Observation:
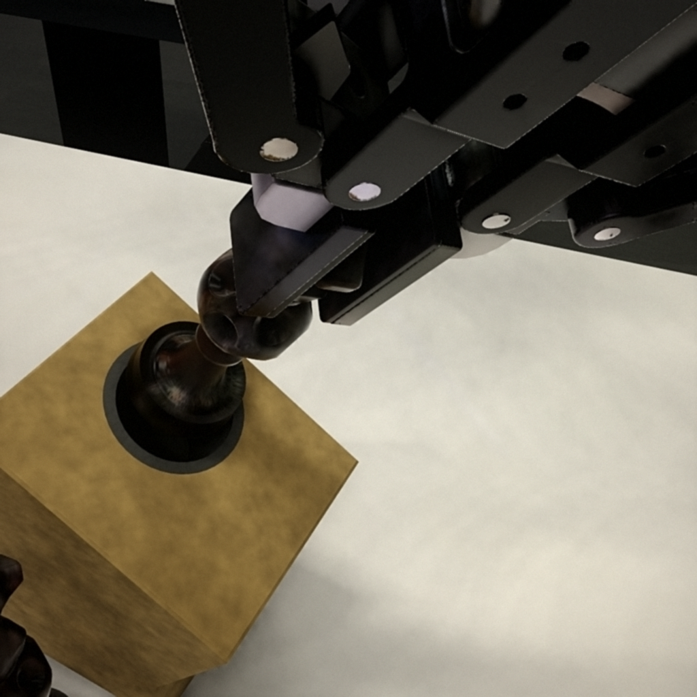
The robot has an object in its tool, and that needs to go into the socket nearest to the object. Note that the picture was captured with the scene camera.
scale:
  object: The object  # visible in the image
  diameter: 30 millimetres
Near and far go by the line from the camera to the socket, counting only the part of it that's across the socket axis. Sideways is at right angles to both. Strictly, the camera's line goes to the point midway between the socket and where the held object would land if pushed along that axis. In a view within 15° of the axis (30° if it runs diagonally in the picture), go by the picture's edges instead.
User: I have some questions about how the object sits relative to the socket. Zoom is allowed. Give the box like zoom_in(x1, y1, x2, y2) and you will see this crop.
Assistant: zoom_in(50, 260, 320, 530)
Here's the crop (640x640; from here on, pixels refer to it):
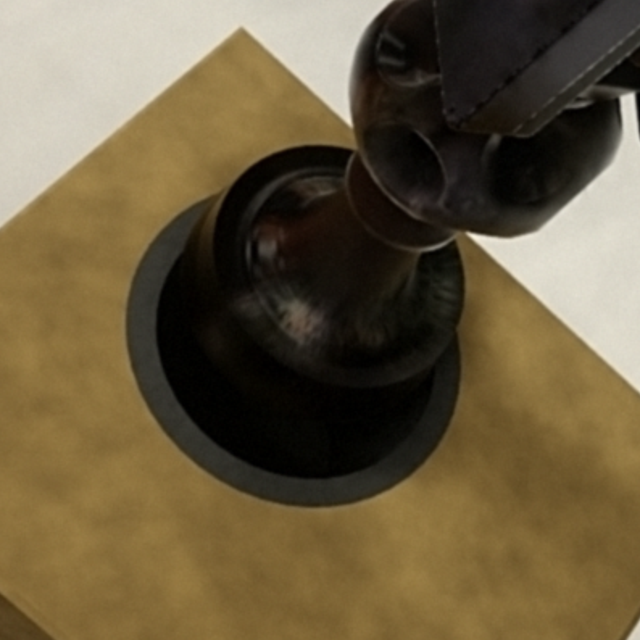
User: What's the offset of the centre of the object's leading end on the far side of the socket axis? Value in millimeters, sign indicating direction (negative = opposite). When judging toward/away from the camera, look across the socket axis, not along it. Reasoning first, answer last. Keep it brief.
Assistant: Leading end at [312, 296], socket at [301, 340]
Gap along the axis ≈ 0.6 mm
Pushed straight in, it lands at [310, 298]
Its miss has a component of 37.9 px farther from the camera
Scale that way ≈ 7.96 px/mm
Offset = 37.9 / 7.96 = 4.8 mm
Final answer: +4.8
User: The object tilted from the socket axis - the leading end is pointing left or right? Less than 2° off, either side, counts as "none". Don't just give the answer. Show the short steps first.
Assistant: Leading end at [312, 296]
30 mm back along its center line: [425, 174]
If it were straight, that would be at [422, 173]
The difference has a component of 2.5 px right
At about 10.3 px/mm, that's 2.5 / 10.3 = 0.2 mm
Its tail end leans asin(0.2 / 30) = 0° that way
Final answer: none
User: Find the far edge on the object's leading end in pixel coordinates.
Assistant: [388, 213]
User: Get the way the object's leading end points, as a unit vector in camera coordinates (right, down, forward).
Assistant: [-0.52, 0.43, 0.73]
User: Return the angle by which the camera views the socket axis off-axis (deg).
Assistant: 31°
